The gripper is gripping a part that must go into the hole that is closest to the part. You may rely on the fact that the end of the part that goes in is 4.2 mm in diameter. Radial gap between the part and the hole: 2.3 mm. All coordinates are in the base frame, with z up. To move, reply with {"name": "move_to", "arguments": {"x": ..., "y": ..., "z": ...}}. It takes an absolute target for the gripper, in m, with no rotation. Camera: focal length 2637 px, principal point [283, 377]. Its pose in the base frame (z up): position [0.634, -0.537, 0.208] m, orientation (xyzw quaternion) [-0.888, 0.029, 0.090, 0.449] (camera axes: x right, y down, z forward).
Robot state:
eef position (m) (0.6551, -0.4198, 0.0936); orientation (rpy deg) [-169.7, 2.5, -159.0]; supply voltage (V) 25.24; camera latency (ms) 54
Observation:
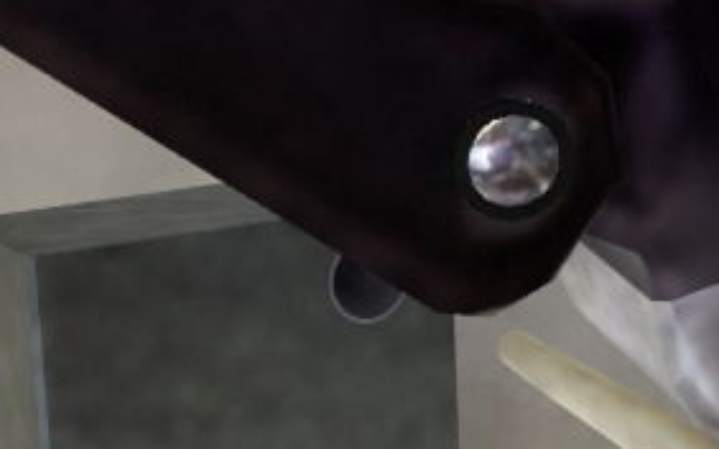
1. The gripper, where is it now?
(0.6551, -0.4198, 0.0936)
